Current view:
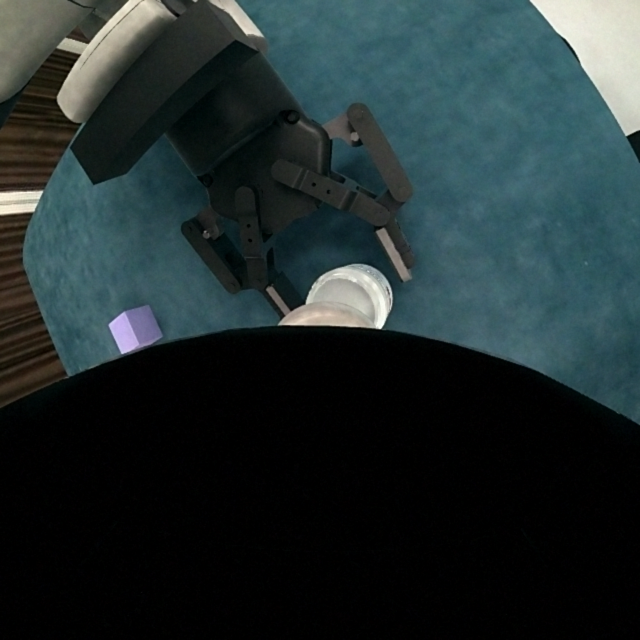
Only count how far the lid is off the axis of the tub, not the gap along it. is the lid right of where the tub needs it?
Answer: yes
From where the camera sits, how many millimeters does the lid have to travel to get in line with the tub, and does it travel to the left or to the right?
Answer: 4.7 mm, to the left
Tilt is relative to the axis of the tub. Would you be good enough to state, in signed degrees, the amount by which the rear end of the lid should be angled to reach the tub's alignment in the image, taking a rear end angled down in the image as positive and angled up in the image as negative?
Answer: -3.2°
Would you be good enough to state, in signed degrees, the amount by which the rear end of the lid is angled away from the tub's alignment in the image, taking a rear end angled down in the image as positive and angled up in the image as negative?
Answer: +3.2°
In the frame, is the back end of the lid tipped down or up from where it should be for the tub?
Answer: down
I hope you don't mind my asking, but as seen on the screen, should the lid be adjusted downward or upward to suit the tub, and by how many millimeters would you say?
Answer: Upward, 11.6 mm
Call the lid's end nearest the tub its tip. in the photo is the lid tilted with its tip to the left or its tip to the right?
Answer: left
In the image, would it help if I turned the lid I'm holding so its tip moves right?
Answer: Yes
